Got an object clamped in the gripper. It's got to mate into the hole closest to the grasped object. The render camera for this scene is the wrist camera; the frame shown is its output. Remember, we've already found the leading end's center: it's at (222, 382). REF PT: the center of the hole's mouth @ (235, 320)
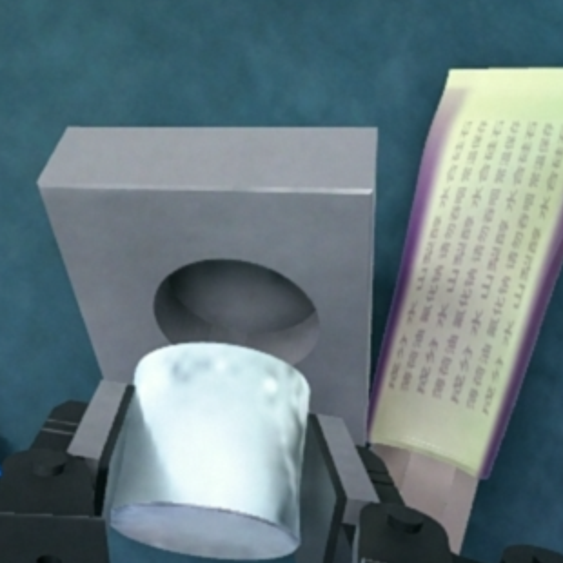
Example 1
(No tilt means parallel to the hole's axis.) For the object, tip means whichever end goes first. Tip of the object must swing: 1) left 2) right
2

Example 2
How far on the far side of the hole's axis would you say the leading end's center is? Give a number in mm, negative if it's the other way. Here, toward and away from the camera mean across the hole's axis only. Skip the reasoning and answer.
-0.4

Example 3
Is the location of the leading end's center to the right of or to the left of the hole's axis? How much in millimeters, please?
right, 0.2 mm

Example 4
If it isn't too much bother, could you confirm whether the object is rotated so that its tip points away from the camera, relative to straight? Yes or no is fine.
No

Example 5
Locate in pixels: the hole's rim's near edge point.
(248, 261)

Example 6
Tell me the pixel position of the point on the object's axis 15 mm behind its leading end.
(213, 455)

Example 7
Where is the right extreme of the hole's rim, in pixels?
(317, 339)

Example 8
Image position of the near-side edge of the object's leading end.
(232, 343)

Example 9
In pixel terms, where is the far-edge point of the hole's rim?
(223, 370)

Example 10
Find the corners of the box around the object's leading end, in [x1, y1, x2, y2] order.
[136, 341, 309, 417]

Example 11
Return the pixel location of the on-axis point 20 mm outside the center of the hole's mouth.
(218, 395)

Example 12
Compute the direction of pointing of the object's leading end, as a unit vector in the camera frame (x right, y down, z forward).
[0.13, -0.84, 0.53]

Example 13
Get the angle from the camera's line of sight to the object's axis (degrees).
65 degrees

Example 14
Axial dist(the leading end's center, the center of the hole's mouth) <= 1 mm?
no

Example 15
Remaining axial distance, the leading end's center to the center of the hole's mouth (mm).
17.1 mm

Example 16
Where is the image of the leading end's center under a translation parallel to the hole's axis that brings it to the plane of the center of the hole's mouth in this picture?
(236, 319)

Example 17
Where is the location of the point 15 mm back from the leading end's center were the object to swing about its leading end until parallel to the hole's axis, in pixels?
(207, 447)
